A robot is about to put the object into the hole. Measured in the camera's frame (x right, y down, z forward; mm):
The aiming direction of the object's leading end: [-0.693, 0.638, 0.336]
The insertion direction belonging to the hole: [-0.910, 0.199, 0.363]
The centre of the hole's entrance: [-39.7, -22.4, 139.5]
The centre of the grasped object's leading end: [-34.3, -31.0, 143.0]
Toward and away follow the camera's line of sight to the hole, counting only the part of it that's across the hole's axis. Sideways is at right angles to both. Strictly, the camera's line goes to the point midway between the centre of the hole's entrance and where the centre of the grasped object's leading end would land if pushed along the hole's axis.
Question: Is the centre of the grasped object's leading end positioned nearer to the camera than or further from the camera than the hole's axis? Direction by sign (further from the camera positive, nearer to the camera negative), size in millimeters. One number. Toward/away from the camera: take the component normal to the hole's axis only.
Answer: +7.6

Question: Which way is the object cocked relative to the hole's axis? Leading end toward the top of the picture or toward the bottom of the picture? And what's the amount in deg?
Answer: 28 degrees down

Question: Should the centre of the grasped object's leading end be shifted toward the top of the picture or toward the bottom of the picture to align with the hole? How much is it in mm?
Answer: 5.4 mm down
